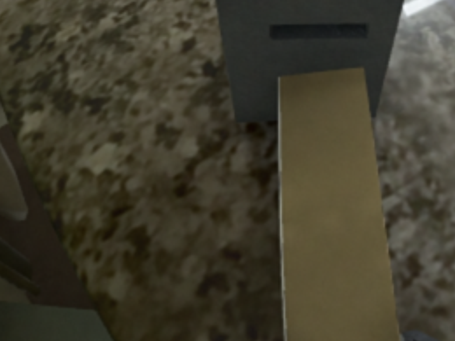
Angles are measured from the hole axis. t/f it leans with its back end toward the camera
true

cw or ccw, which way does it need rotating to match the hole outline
cw

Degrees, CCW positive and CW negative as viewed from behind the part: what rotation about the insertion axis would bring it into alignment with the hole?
-8.1°

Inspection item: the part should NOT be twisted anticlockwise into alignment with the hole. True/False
True
